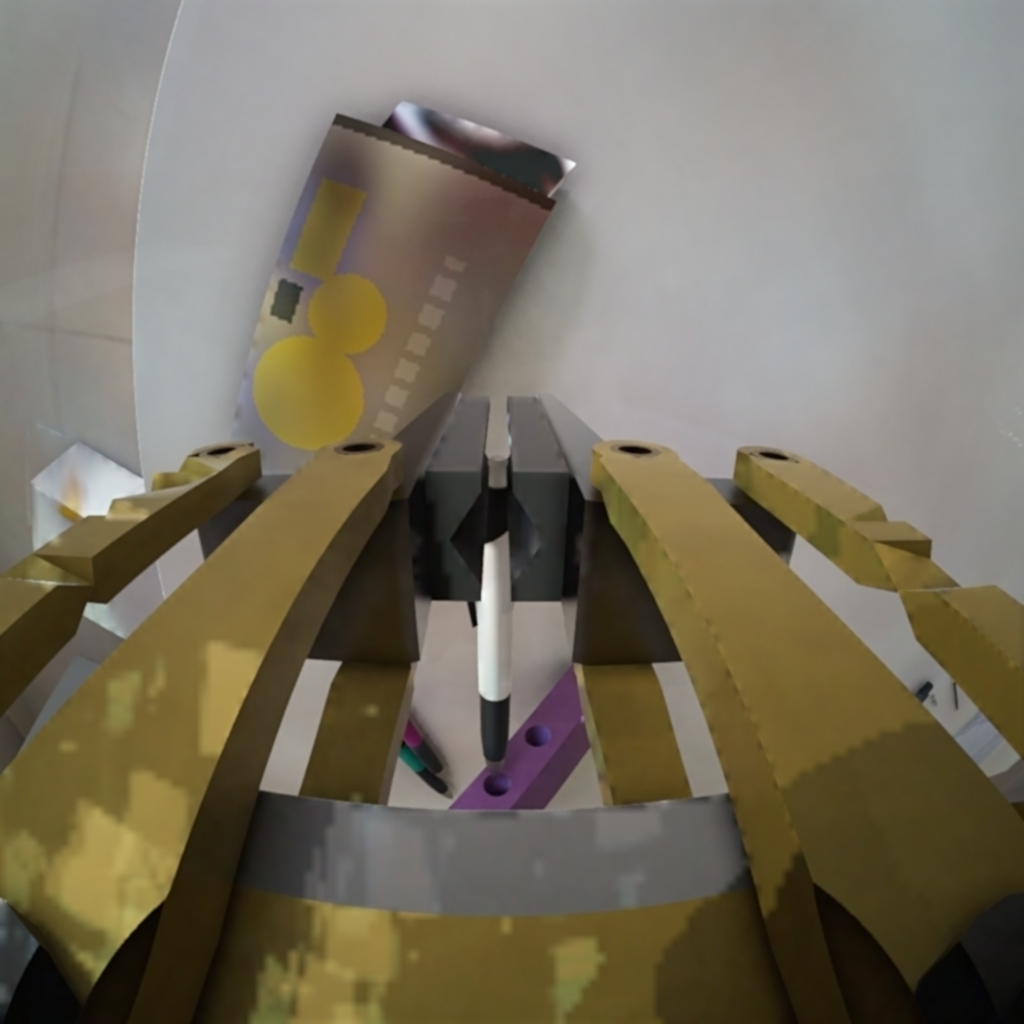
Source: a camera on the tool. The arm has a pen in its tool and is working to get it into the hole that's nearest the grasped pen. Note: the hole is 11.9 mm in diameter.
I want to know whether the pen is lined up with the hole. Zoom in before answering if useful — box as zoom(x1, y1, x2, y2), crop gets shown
zoom(440, 710, 540, 810)
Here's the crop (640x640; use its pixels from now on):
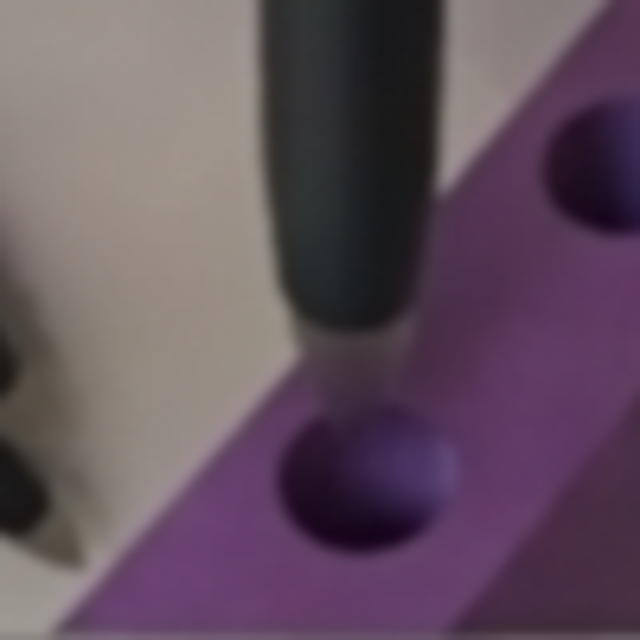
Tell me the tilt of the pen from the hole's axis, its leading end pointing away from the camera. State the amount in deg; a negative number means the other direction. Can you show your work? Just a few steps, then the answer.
Leading end at [349, 430]
30 mm back along its center line: [351, 152]
If it were straight, that would be at [288, 199]
The difference has a component of 34.4 px further from the camera
At about 14.06 px/mm, that's 34.4 / 14.06 = 2.4 mm
Its back end leans asin(2.4 / 30) = 5° that way, so its leading end points nearer to the camera
=> -5
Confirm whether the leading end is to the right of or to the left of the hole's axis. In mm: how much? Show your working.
Leading end at [349, 430], hole at [364, 477]
Gap along the axis ≈ 7.0 mm
Pushed straight in, it lands at [362, 476]
Its miss has a component of 2.2 px to the left
Scale that way ≈ 15.01 px/mm
Offset = 2.2 / 15.01 = 0.1 mm
=> left, 0.1 mm
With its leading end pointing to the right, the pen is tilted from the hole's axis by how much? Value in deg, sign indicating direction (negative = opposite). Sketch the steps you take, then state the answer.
Leading end at [349, 430]
30 mm back along its center line: [351, 152]
If it were straight, that would be at [288, 199]
The difference has a component of 72.3 px to the right
At about 17.13 px/mm, that's 72.3 / 17.13 = 4.2 mm
Its back end leans asin(4.2 / 30) = 8° that way, so its leading end points to the left
=> -8
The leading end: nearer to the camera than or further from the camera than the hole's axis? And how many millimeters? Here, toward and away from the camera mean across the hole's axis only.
further, 0.1 mm
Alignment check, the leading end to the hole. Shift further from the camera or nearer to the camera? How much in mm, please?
nearer, 0.1 mm
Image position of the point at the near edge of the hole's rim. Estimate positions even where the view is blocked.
[385, 552]
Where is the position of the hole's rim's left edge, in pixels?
[276, 498]
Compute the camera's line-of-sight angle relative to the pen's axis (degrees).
34°
